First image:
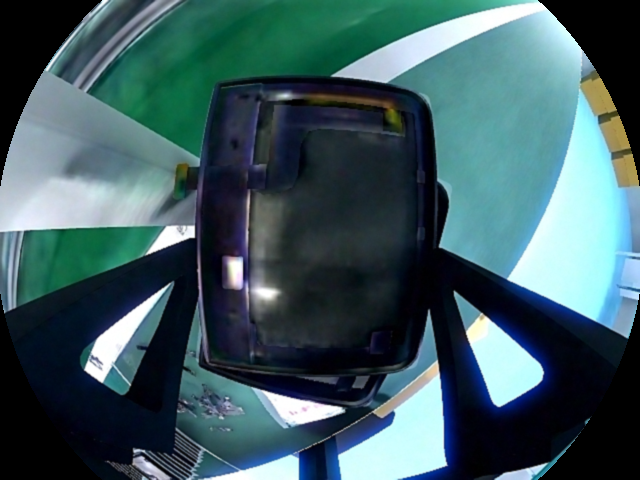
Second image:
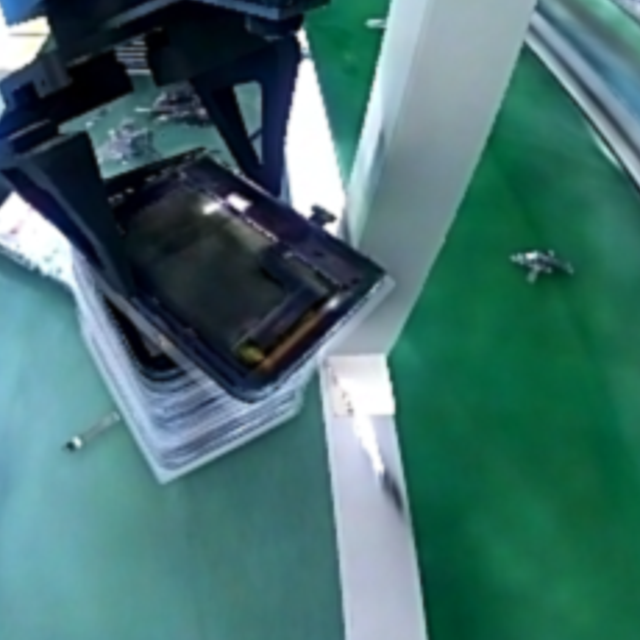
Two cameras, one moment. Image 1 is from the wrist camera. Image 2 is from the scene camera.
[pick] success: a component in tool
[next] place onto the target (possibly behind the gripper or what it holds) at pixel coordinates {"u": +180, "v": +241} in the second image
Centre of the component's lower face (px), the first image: (316, 225)
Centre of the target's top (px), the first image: (320, 289)
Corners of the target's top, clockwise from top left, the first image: (262, 118), (454, 187), (367, 410), (197, 366)
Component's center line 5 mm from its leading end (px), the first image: (317, 225)
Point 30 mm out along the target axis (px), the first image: (326, 317)
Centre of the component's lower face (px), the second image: (221, 262)
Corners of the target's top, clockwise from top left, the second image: (53, 194), (204, 145), (331, 294), (147, 380)
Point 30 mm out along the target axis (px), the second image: (179, 195)
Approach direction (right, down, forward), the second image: [-0.06, 0.71, 0.70]
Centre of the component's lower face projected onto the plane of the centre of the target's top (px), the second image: (221, 267)
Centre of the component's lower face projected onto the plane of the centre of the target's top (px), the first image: (316, 226)
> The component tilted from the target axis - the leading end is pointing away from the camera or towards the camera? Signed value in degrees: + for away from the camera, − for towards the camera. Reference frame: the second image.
-1
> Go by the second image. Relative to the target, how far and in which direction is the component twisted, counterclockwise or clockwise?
It's twisted 15° counterclockwise.
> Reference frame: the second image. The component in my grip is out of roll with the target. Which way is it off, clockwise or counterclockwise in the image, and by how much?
Counterclockwise, by 15°.
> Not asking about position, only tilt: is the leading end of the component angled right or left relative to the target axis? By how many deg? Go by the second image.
0°
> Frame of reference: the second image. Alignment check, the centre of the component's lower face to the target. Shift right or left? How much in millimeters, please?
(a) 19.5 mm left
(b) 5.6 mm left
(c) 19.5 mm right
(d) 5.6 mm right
a
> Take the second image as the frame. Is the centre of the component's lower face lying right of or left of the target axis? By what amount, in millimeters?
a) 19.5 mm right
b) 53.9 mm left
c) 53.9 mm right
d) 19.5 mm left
a
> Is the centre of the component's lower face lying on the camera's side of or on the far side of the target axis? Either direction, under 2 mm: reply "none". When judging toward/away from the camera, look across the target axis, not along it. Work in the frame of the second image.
Camera's side
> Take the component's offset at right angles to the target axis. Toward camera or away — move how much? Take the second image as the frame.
16.0 mm away from the camera.
